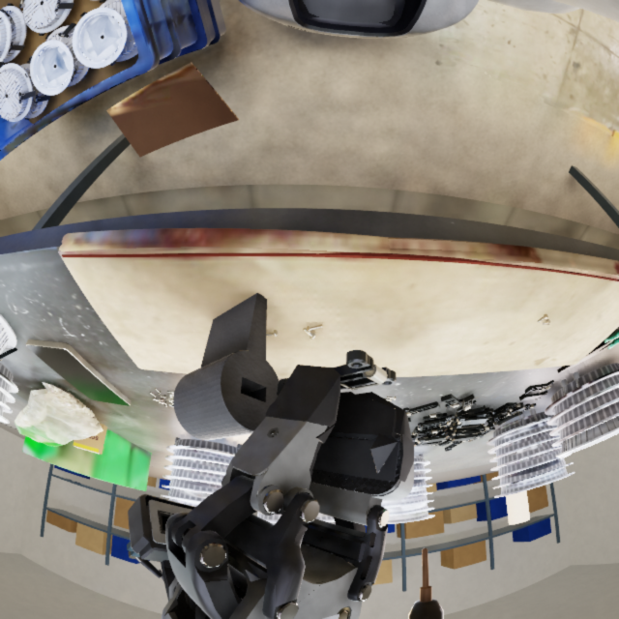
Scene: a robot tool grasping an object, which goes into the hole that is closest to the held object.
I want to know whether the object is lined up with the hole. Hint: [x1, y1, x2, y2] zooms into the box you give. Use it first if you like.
[160, 280, 380, 500]
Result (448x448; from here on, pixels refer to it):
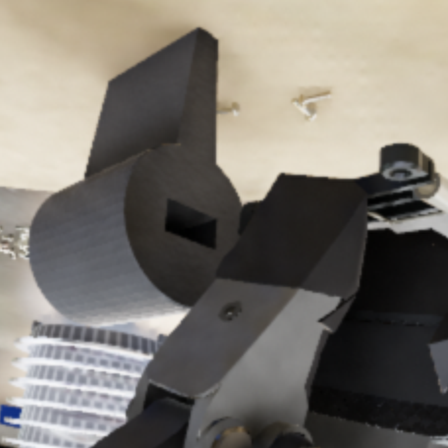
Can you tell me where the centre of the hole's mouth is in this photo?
(191, 224)
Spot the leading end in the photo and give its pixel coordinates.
(261, 228)
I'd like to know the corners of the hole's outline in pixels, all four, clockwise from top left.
(167, 197), (217, 218), (215, 249), (164, 230)
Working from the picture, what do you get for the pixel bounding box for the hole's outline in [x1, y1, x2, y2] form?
[164, 197, 217, 249]
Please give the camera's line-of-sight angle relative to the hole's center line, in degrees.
45
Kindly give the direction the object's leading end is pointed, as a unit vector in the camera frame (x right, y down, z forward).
[-0.77, 0.30, 0.57]
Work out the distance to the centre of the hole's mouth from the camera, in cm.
15.7 cm
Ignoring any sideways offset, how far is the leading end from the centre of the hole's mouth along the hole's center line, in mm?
18.7 mm
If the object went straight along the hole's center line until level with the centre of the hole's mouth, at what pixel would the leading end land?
(205, 244)
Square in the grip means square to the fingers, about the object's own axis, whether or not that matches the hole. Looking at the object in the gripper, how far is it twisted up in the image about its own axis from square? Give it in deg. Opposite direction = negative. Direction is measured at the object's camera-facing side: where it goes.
-7
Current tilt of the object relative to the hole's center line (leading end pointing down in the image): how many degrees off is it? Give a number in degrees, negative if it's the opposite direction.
-5
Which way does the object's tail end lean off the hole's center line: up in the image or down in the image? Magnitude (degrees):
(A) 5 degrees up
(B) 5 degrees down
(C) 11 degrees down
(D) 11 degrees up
B
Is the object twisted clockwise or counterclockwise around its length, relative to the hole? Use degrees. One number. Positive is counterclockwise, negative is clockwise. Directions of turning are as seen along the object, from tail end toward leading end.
1
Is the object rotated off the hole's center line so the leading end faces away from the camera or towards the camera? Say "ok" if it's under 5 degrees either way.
ok
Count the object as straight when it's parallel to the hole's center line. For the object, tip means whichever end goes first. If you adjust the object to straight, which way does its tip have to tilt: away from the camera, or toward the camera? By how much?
Toward the camera, 4 degrees
